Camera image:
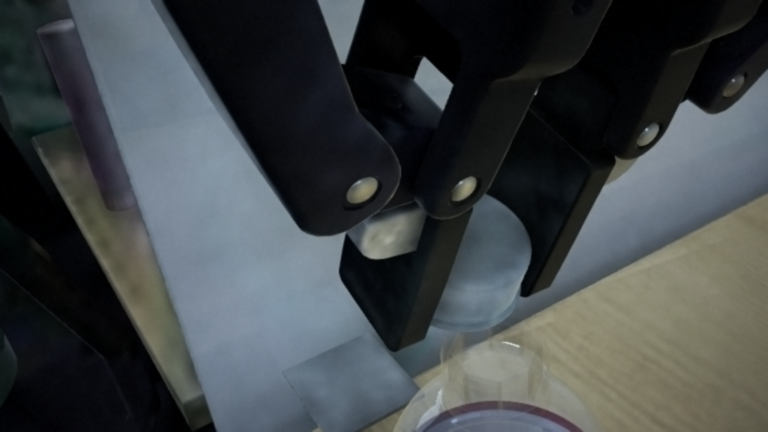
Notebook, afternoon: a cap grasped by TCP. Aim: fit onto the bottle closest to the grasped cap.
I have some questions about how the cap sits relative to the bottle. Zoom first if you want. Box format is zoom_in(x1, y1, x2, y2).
zoom_in(260, 102, 590, 432)
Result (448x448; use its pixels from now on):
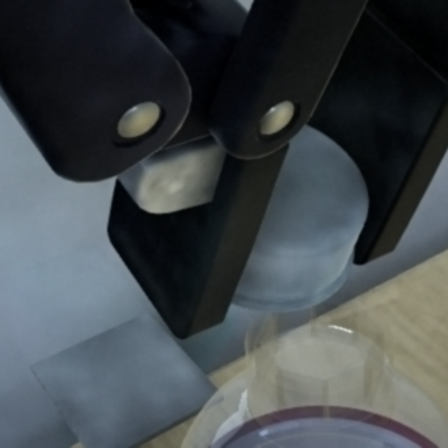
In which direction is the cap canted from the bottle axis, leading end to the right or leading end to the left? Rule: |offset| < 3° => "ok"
left
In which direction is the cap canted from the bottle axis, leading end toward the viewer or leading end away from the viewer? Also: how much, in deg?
11° away
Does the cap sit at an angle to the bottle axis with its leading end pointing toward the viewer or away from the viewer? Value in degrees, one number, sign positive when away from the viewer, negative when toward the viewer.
+11
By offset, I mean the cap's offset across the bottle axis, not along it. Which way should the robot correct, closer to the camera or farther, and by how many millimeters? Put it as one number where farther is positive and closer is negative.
+8.8 mm
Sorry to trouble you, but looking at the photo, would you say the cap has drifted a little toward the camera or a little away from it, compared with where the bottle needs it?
toward
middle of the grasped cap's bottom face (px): (256, 232)
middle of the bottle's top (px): (318, 337)
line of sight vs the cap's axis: 44°
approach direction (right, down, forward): [0.11, 0.84, 0.54]
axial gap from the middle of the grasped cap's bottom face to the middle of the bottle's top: 30.2 mm
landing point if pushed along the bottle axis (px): (267, 377)
